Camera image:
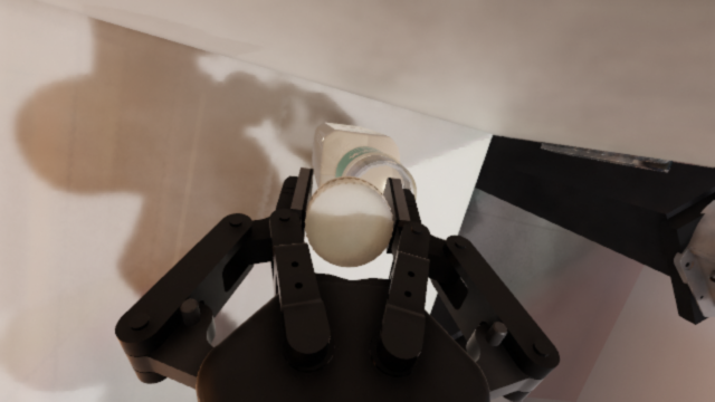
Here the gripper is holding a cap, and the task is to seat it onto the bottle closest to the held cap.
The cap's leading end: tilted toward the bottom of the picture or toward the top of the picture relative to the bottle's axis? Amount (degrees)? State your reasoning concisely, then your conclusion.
Leading end at (347, 216)
10 mm back along its center line: (348, 221)
If it were straight, that would be at (350, 223)
The difference has a component of 1.7 px toward the top of the picture
At about 2.01 px/mm, that's 1.7 / 2.01 = 0.8 mm
Its rear end leans asin(0.8 / 10) = 5° that way, so its leading end points toward the bottom of the picture
=> 5° down
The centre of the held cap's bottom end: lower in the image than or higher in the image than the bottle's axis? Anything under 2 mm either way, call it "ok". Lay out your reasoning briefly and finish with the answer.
Leading end at (347, 216), bottle at (382, 195)
Gap along the axis ≈ 13.6 mm
Pushed straight on, it lands at (344, 208)
Its miss has a component of 11.7 px toward the bottom of the picture
Scale that way ≈ 1.78 px/mm
Offset = 11.7 / 1.78 = 6.6 mm
=> lower
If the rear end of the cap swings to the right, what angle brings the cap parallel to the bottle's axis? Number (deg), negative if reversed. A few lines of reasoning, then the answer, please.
Leading end at (347, 216)
10 mm back along its center line: (348, 221)
If it were straight, that would be at (350, 223)
The difference has a component of 2.0 px to the left
At about 2.1 px/mm, that's 2.0 / 2.1 = 1.0 mm
Its rear end leans asin(1.0 / 10) = 6° that way, so its leading end points to the right
=> 6
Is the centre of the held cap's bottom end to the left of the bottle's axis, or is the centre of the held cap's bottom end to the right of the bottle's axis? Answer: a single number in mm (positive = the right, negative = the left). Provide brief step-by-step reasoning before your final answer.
Leading end at (347, 216), bottle at (382, 195)
Gap along the axis ≈ 13.6 mm
Pushed straight on, it lands at (344, 208)
Its miss has a component of 38.6 px to the left
Scale that way ≈ 1.82 px/mm
Offset = 38.6 / 1.82 = 21.2 mm
=> -21.2
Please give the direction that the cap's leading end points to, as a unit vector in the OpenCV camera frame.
[-0.07, -0.18, 0.98]
